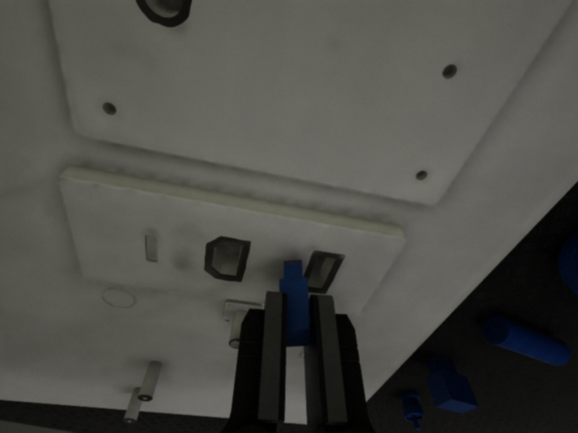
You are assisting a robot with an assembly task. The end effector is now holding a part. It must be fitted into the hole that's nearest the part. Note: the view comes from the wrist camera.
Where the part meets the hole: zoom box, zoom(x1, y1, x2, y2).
zoom(220, 230, 360, 370)
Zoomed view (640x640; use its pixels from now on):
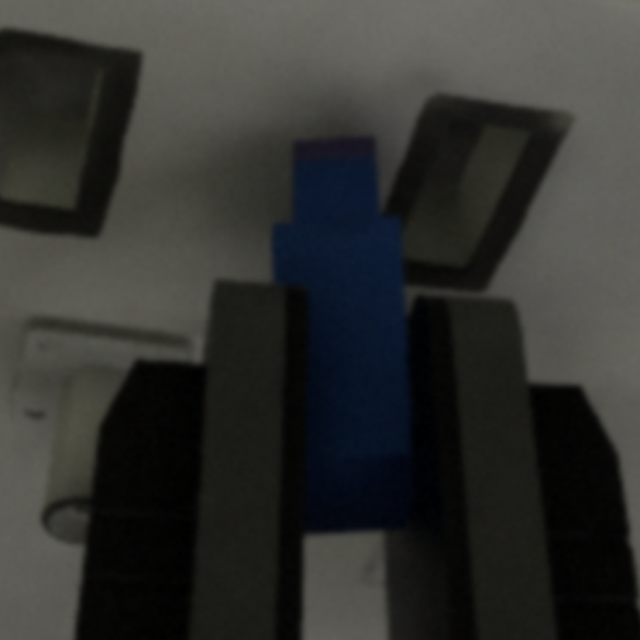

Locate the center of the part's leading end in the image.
(341, 213)

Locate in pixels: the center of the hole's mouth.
(459, 200)

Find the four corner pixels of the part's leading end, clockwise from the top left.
(293, 140), (375, 135), (385, 280), (310, 284)

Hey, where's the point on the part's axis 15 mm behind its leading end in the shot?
(346, 365)

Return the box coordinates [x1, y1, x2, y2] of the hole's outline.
[394, 121, 530, 271]

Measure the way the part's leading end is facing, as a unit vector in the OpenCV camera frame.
[-0.01, -0.63, 0.78]

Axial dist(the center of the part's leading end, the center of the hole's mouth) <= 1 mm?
No

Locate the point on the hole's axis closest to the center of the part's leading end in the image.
(462, 228)

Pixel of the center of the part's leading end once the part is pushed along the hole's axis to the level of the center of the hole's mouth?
(340, 186)

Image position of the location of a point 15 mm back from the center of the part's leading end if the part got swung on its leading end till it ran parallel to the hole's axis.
(345, 367)

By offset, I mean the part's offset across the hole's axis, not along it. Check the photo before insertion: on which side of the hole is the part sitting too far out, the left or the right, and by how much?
The left, 10 mm

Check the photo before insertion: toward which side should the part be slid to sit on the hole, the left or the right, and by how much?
The right, 10 mm

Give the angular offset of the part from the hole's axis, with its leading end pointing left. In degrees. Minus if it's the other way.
0

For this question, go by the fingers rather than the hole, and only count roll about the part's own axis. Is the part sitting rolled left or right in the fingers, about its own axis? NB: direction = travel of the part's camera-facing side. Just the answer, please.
Left

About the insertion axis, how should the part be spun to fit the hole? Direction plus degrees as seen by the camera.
CW 18°
